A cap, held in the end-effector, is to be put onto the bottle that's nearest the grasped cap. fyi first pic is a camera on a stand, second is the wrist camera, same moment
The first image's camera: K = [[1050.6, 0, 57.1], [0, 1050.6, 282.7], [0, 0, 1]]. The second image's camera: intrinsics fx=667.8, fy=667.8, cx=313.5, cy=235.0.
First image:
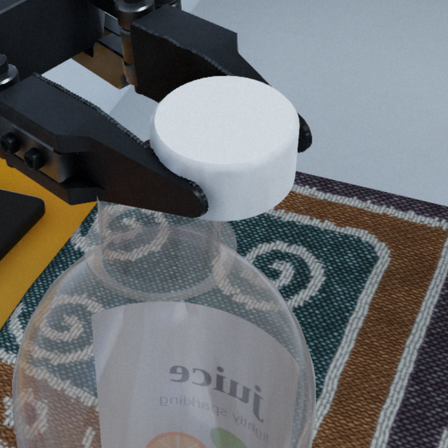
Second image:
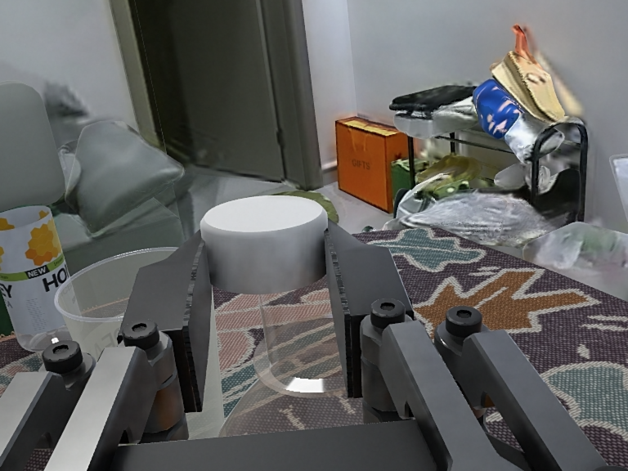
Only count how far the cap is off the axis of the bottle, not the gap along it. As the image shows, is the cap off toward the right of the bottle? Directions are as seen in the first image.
Yes

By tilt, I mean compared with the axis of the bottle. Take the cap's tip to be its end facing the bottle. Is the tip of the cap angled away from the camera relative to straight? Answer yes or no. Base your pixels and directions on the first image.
yes

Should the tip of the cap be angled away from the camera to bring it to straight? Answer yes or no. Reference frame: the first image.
no

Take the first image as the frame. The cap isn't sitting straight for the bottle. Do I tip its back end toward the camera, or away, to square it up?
Away
